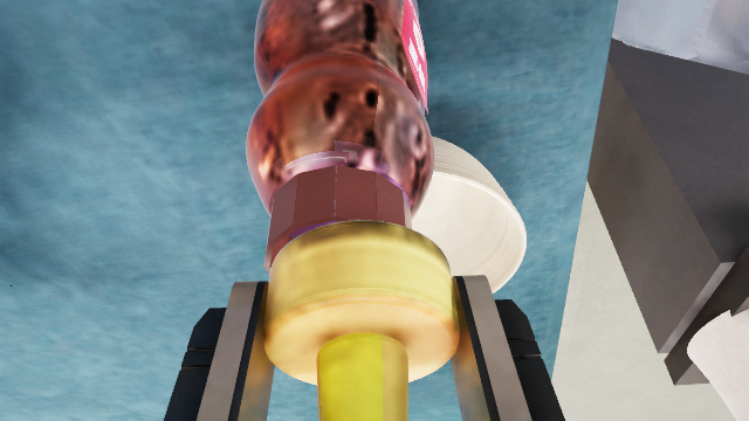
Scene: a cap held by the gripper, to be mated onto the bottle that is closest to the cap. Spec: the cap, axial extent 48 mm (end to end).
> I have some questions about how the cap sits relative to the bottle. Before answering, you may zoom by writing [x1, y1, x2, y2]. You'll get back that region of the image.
[250, 121, 550, 421]
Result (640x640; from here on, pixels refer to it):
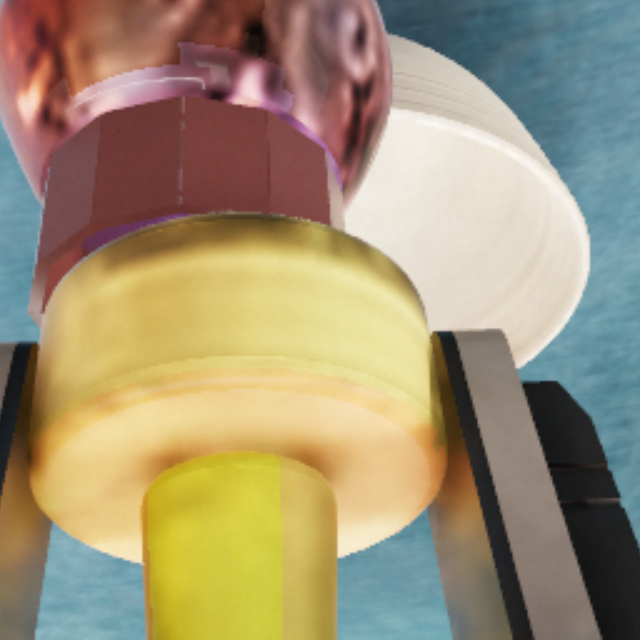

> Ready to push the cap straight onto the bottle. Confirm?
Not yet. Move the cap 4.9 mm left. Then guide it straight on.

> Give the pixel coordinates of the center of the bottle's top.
(190, 308)

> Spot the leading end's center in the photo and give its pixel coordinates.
(235, 327)

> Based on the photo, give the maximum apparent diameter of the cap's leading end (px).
380 px

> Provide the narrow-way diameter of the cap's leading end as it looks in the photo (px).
219 px

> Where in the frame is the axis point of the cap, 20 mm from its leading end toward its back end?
(238, 498)

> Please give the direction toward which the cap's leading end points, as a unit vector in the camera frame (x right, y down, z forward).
[-0.04, -0.74, 0.67]

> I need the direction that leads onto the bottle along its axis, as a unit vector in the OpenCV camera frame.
[-0.03, -0.75, 0.66]

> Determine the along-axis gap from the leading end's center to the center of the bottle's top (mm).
2.6 mm

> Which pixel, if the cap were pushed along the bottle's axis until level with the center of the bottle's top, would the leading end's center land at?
(234, 308)

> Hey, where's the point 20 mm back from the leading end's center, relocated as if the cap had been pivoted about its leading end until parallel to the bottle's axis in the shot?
(237, 500)

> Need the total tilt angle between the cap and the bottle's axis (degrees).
1°
